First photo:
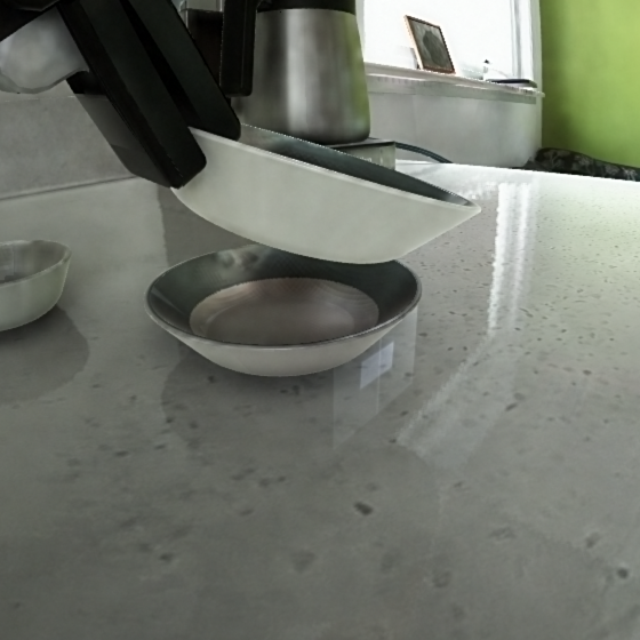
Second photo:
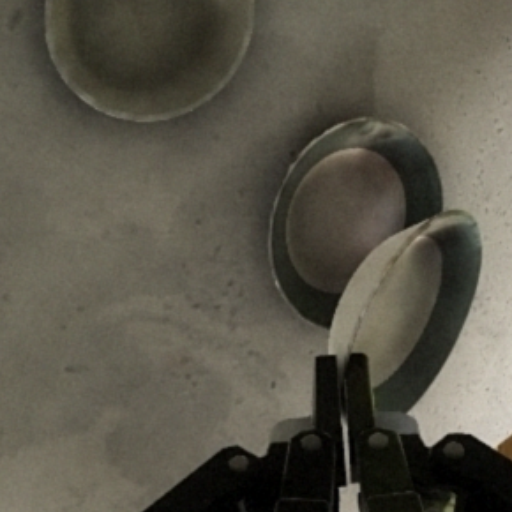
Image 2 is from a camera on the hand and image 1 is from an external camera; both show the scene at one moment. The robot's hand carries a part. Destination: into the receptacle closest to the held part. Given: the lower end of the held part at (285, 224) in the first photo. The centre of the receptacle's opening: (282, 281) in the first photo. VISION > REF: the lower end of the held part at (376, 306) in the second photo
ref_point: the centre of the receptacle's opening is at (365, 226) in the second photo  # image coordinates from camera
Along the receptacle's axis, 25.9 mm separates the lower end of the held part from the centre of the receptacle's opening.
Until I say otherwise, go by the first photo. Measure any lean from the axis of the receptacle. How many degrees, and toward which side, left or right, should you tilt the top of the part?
18 degrees, left
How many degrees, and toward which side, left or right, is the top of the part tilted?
18 degrees, right
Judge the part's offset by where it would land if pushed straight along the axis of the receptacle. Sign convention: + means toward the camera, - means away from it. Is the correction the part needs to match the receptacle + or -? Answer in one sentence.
The correction is -.
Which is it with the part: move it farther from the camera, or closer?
Move it farther from the camera, 27.3 mm.
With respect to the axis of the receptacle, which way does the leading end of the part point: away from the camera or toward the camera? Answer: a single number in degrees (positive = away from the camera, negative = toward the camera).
-1
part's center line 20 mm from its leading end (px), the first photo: (308, 148)
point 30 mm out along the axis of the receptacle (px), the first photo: (278, 190)
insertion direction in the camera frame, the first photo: [0.02, 0.98, 0.20]
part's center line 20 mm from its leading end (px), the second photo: (420, 328)
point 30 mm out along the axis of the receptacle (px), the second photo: (416, 243)
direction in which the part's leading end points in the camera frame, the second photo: [-0.81, -0.39, 0.43]
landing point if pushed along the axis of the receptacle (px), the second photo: (335, 286)
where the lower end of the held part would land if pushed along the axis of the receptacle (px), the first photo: (289, 316)
